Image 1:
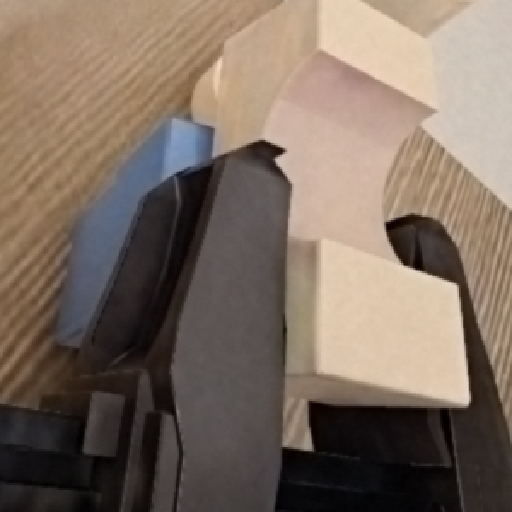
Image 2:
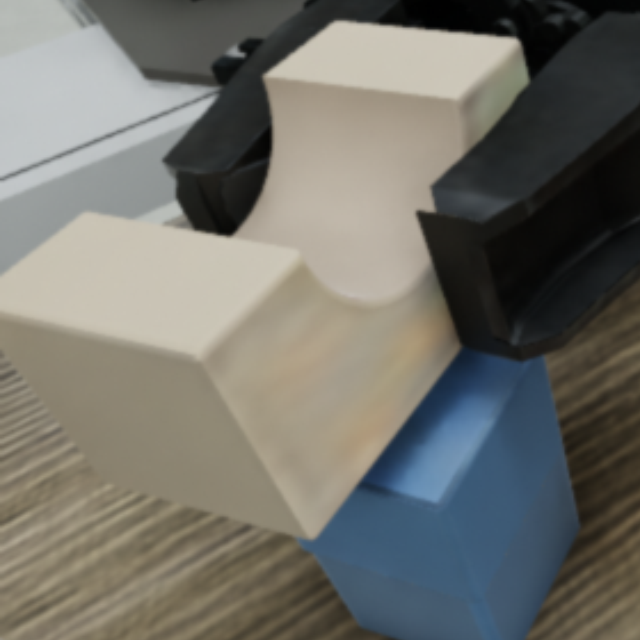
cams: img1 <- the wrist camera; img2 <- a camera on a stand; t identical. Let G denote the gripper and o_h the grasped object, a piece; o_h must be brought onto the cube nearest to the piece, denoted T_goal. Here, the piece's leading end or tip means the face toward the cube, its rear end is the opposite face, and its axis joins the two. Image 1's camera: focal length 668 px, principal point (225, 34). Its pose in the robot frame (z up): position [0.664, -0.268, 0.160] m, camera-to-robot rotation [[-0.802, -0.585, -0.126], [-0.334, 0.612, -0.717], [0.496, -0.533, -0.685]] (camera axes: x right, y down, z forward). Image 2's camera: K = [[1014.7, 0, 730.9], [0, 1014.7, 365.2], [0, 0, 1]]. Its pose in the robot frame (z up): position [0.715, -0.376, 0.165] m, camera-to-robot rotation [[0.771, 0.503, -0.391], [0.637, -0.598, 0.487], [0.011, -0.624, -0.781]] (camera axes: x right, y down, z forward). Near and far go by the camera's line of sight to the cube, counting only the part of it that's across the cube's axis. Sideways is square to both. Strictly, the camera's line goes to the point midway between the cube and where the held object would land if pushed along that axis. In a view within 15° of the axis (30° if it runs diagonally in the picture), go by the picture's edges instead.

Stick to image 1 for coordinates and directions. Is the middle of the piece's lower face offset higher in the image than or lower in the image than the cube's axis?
Lower
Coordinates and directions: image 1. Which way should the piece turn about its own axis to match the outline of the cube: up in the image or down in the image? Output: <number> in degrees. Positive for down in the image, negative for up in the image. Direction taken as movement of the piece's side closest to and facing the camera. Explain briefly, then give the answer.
Across its leading end, its midline runs from (263, 393) to (278, 68)
Matched to the cube, that would run from (266, 393) to (276, 67)
So it's rolled about 1° up in the image
So: +1
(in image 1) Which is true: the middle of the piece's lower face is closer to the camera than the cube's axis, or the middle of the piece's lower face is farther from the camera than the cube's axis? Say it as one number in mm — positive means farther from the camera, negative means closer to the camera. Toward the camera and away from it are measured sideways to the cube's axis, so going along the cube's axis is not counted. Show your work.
Image 1: leading end at (272, 208), cube at (231, 199)
Image 2: leading end at (360, 337), cube at (396, 391)
Let g be the gap along the axis, d the offset away from image 1's camera, and s the offset downward in image 1
s ≈ 5.5 mm
In image 1 it looks 5.2 mm out along the axis: 0.61 g + 0.79 d - 0.03 s = 5.2
In image 2 it looks -1.6 mm across the axis (right is positive): -1.0 d + 0.1 s = -1.6
Solving: g = 6.0 mm, d = 2.2 mm
So: +2.2
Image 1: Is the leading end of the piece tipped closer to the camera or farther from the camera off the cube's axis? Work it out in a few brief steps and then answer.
Leading end at (272, 208)
20 mm back along its center line: (350, 179)
If it were straight, that would be at (338, 165)
The difference has a component of 2.7 px farther from the camera
At about 4.16 px/mm, that's 2.7 / 4.16 = 0.6 mm
Its rear end leans asin(0.6 / 20) = 2° that way, so its leading end points closer to the camera
So: Closer
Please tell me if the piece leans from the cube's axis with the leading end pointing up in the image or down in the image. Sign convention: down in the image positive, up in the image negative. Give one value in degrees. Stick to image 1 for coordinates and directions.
-9
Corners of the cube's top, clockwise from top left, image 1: (166, 110), (293, 149), (301, 293), (153, 263)
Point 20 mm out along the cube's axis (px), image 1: (290, 156)
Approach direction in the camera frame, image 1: [-0.50, 0.53, 0.69]
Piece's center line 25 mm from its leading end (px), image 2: (289, 178)
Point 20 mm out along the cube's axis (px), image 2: (354, 289)
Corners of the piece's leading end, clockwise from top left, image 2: (394, 194), (561, 220), (312, 545), (107, 487)
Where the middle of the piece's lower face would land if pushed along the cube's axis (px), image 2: (372, 365)
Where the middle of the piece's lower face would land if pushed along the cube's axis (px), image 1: (255, 219)
